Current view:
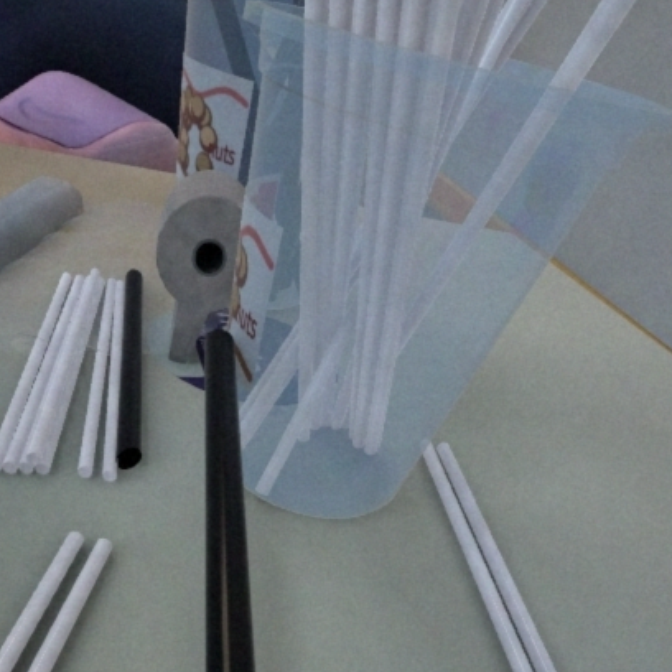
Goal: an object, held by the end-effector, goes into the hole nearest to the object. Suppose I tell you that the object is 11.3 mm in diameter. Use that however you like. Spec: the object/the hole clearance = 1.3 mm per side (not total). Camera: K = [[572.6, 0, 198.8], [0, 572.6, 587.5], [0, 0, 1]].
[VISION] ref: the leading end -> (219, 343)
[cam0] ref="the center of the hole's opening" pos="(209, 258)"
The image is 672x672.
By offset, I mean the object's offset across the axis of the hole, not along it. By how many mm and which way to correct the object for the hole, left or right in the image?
3.4 mm left

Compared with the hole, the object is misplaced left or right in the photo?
Right

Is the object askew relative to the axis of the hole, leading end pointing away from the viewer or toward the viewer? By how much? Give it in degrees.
Toward, 2.4°

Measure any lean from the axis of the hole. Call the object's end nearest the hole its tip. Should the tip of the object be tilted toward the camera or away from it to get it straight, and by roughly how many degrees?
Away from the camera, 2.4°

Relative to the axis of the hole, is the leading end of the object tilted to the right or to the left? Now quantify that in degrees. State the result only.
Right, 0.2°

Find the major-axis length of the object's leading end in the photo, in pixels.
29 px

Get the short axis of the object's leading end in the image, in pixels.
28 px

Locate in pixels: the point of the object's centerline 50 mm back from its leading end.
(222, 419)

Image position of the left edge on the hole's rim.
(195, 258)

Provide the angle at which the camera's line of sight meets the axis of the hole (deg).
18.1°

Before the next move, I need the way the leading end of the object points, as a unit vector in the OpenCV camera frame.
[0.01, -0.77, 0.64]

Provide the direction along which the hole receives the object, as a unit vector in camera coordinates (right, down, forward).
[0.01, -0.74, 0.67]

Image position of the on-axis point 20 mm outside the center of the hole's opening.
(209, 273)

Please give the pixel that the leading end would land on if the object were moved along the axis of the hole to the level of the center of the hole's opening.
(216, 257)

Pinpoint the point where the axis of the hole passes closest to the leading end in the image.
(210, 344)
